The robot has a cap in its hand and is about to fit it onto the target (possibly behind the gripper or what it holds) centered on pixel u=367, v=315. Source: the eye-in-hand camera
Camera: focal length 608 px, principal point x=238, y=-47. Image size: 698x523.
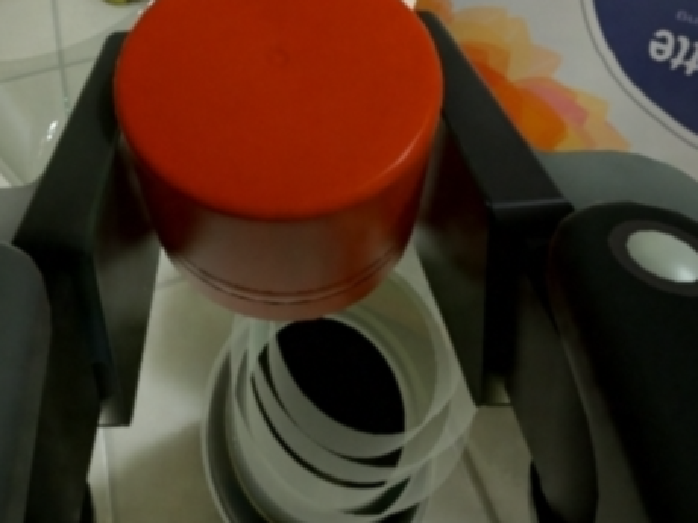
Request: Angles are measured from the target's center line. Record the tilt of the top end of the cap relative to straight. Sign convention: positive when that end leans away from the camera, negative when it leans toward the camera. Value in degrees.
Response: 3°
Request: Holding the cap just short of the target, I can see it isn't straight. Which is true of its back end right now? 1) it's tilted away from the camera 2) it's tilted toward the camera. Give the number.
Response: 1
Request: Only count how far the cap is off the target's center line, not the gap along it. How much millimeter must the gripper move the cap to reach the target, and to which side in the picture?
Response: 13 mm to the right
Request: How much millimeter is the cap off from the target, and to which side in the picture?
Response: 13 mm to the left
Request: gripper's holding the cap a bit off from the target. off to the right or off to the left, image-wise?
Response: to the left
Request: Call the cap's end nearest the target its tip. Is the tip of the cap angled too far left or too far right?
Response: Too far right
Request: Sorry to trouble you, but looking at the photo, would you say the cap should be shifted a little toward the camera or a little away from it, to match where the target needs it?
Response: toward
